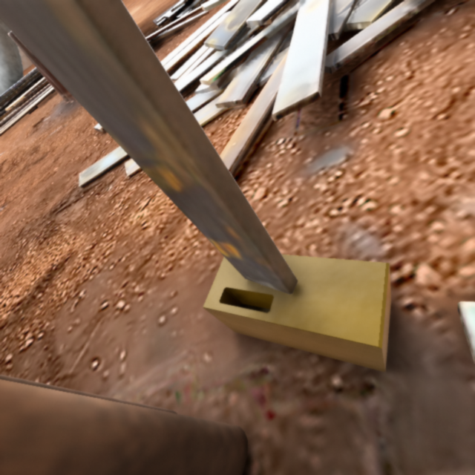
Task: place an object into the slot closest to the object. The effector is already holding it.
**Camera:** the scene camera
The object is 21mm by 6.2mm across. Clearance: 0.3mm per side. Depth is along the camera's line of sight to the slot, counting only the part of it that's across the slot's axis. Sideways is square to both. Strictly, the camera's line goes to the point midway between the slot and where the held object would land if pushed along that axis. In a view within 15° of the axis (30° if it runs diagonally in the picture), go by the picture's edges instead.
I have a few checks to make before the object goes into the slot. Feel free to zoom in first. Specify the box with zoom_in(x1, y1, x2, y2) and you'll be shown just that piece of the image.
zoom_in(130, 80, 420, 370)
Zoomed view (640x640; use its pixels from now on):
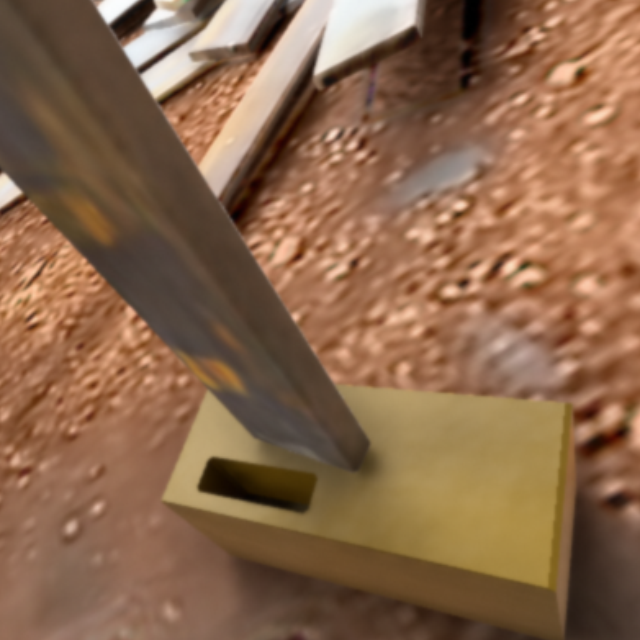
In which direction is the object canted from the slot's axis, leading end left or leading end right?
Right
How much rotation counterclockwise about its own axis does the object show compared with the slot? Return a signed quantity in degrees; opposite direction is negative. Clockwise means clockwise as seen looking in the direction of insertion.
-10
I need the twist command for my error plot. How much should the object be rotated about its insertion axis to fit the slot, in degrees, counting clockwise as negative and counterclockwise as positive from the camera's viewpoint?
10°
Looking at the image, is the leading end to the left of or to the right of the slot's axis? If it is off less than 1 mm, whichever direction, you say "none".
Right
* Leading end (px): [308, 438]
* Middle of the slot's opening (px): [254, 483]
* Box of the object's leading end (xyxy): [251, 407, 372, 474]
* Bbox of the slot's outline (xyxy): [195, 455, 318, 514]
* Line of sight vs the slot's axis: 34 deg
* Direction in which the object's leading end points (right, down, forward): [0.43, 0.54, 0.72]
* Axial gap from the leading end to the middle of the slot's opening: 1.1 mm
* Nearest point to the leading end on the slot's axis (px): [252, 480]
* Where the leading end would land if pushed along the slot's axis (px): [310, 441]
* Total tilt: 2 deg
